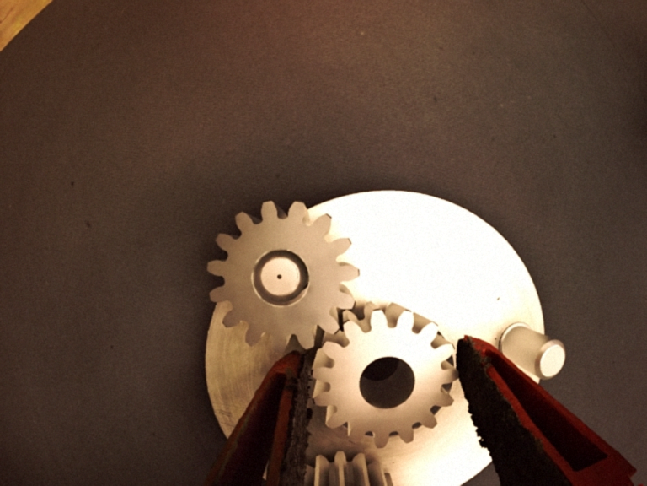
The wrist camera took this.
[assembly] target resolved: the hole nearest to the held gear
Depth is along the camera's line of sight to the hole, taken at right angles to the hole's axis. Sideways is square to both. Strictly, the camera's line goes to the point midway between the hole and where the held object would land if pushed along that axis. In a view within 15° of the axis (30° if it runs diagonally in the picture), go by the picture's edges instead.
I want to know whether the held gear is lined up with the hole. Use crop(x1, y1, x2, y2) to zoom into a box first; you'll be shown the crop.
crop(250, 176, 560, 486)
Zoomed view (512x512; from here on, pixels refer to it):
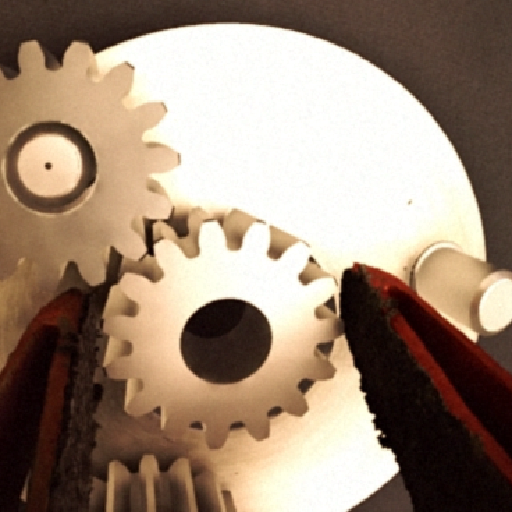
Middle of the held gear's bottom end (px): [210, 304]
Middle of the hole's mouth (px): [228, 337]
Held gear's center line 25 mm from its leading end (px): [226, 341]
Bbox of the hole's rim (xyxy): [116, 228, 335, 431]
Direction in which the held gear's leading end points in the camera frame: [0.05, 0.09, 0.99]
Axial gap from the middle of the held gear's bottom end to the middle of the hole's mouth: 3.5 mm
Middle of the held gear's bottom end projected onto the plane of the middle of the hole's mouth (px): [207, 299]

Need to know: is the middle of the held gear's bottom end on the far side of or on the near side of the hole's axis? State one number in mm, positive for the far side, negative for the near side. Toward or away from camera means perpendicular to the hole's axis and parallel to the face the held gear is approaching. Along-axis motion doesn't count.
-10.5

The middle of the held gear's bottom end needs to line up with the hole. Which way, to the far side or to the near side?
Far side

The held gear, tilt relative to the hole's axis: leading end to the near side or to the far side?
Far side

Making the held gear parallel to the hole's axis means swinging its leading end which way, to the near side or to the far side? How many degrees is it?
Near side, 5 degrees

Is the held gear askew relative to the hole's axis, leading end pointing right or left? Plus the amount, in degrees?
0 degrees
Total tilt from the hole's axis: 5 degrees
